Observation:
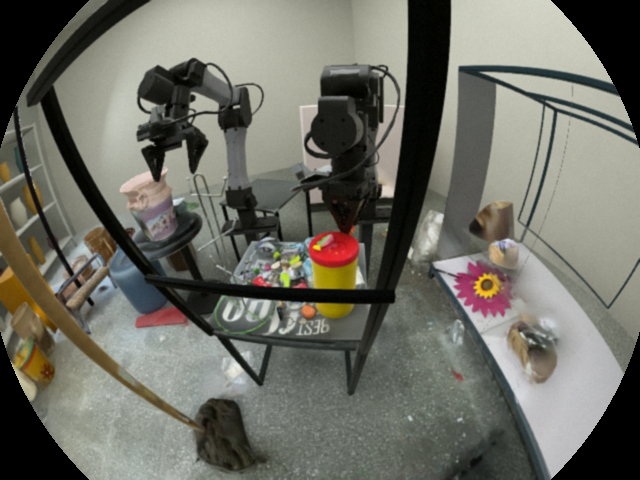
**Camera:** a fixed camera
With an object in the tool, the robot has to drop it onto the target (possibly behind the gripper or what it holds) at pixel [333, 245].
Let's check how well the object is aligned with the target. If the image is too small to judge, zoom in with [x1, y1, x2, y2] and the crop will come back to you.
[280, 210, 390, 320]
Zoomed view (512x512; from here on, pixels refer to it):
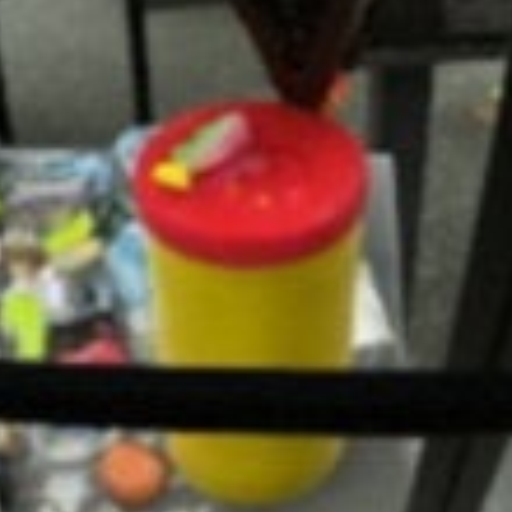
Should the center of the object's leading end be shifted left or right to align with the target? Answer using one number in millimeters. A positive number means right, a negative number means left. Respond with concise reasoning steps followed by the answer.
Lower end at [315, 93], target at [250, 163]
Gap along the axis ≈ 3.8 mm
Pushed straight on, it lands at [315, 101]
Its miss has a component of 64.8 px right
Scale that way ≈ 2.6 px/mm
Offset = 64.8 / 2.6 = 24.9 mm
Answer: -24.9
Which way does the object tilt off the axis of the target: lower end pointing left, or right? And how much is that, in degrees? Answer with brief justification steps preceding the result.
Lower end at [315, 93]
10 mm back along its center line: [315, 71]
If it were straight, that would be at [315, 71]
The difference has a component of 0.2 px right
At about 2.54 px/mm, that's 0.2 / 2.54 = 0.1 mm
Its upper end leans asin(0.1 / 10) = 1° that way, so its lower end points left
Answer: Left, 1 deg
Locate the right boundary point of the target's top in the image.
[367, 163]
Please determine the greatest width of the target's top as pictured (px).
234 px
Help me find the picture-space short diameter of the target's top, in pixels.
138 px
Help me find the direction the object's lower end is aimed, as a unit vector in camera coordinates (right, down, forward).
[0.05, 0.82, 0.57]
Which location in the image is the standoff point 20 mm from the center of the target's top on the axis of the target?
[249, 118]
